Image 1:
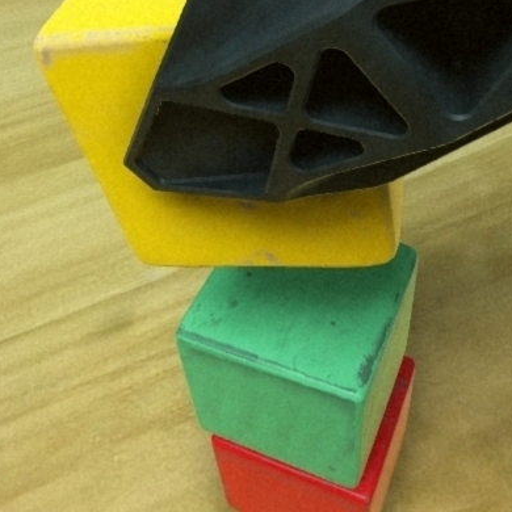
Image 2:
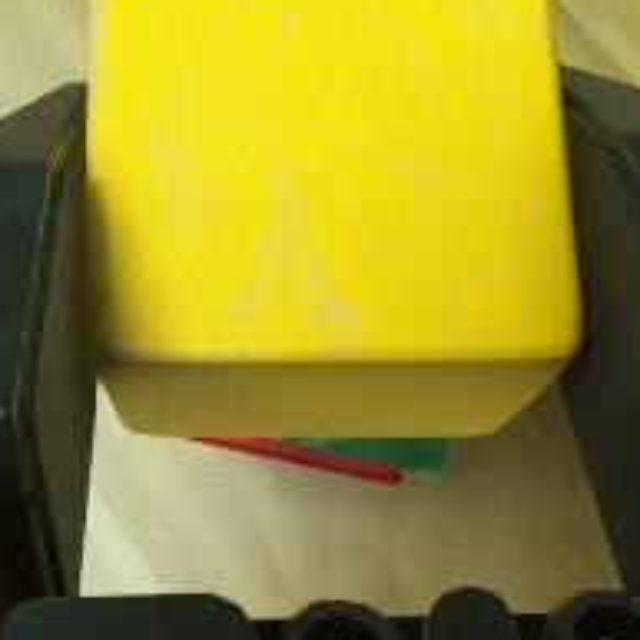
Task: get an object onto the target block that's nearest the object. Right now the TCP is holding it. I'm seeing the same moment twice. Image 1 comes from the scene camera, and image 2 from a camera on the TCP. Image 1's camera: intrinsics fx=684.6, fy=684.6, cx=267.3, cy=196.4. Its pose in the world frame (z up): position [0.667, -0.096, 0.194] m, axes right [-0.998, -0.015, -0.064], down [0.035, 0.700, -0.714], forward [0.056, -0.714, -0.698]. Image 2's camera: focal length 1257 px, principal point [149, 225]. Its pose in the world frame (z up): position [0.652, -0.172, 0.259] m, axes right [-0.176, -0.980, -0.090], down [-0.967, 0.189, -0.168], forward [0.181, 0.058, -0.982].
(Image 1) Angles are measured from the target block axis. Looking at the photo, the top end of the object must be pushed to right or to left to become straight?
right
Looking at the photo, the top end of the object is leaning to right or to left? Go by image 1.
left
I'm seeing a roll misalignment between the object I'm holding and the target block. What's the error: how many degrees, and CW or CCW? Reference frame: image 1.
13.3° CCW
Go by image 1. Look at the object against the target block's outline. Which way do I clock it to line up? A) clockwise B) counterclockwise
A
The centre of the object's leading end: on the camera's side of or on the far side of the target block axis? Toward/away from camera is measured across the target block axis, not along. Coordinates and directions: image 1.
Camera's side
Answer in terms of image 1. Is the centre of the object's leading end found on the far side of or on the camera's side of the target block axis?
Camera's side
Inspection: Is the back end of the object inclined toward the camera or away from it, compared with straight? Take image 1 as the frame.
The back end is inclined 3.0° away from the camera.
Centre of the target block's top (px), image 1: [301, 287]
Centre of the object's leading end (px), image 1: [283, 181]
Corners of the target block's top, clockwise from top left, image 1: [253, 199], [422, 244], [363, 402], [169, 333]
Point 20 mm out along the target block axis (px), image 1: [297, 220]
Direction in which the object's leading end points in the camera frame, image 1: [0.21, 0.73, 0.65]
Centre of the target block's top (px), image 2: [329, 303]
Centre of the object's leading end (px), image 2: [301, 262]
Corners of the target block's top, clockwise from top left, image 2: [219, 138], [499, 194], [446, 479], [158, 413]
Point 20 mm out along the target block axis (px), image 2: [337, 286]
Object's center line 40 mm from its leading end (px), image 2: [323, 124]
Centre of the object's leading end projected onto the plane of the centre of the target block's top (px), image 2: [294, 296]
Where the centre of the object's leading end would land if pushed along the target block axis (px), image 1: [292, 305]
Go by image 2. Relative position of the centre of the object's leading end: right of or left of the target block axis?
Left
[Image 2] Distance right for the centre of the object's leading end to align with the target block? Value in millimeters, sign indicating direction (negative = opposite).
5
